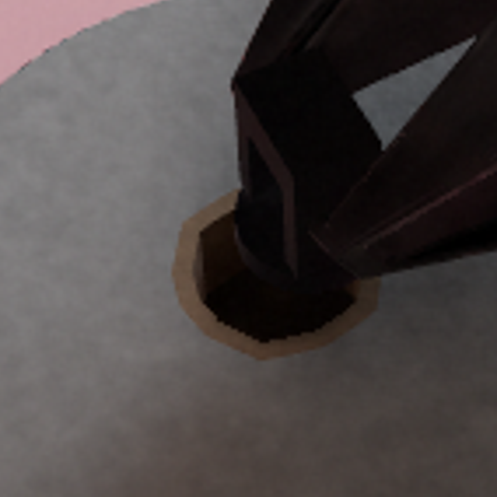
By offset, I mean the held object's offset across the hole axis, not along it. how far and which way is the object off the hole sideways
2.6 mm right

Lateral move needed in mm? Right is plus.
-2.6 mm

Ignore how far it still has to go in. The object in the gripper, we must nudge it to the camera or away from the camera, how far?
Away from the camera, 3.2 mm.

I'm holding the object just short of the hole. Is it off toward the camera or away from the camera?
It's off toward the camera.
